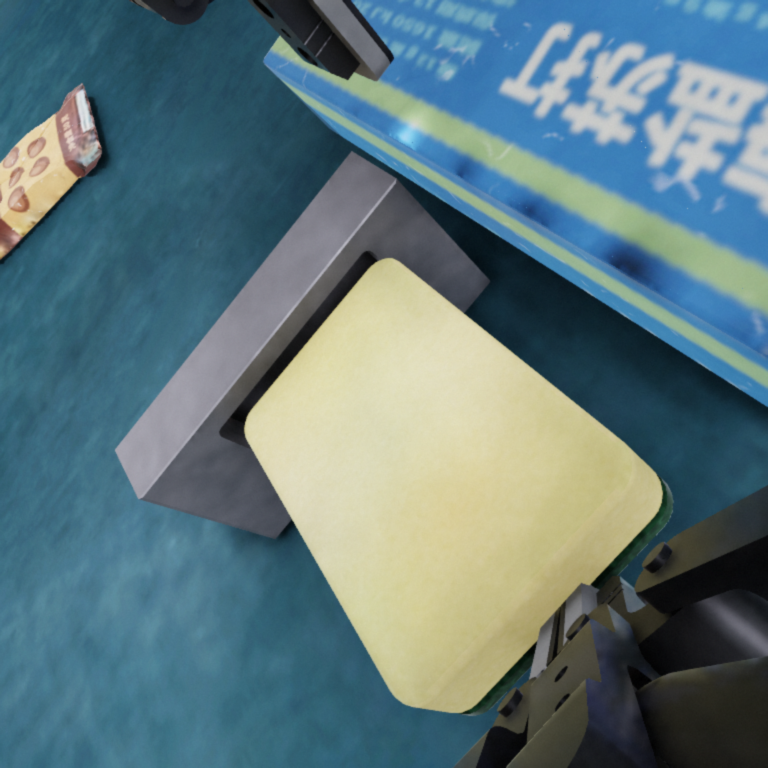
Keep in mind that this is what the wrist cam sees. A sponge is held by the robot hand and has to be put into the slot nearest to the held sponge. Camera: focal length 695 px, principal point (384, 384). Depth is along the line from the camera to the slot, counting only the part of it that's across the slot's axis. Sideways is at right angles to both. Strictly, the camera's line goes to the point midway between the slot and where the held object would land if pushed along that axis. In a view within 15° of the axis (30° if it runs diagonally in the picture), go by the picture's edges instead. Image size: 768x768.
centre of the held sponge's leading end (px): (335, 356)
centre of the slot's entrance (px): (320, 361)
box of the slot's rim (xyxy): [215, 247, 417, 461]
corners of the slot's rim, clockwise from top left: (367, 247), (417, 292), (278, 461), (215, 434)
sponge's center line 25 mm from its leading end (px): (369, 396)
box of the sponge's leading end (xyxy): [242, 256, 424, 445]
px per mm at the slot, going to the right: 3.0
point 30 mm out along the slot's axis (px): (367, 411)
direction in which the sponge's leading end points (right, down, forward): [-0.47, -0.52, 0.72]
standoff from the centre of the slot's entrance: 4 mm
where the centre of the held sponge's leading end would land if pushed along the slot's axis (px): (329, 350)
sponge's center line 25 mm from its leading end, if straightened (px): (375, 398)

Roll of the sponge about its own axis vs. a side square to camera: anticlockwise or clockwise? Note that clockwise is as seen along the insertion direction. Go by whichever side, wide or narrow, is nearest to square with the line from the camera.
anticlockwise

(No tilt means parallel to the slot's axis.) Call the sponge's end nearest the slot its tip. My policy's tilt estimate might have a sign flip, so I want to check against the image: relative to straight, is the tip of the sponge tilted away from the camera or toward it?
The tip is tilted away from the camera.

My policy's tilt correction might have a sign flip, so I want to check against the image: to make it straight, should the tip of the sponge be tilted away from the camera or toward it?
The tip should be tilted toward the camera.

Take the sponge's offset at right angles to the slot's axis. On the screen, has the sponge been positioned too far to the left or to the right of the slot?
It has been positioned too far to the right.

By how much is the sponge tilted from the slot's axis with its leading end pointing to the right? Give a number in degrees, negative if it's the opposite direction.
+2

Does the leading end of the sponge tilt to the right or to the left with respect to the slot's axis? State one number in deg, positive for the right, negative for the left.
+2
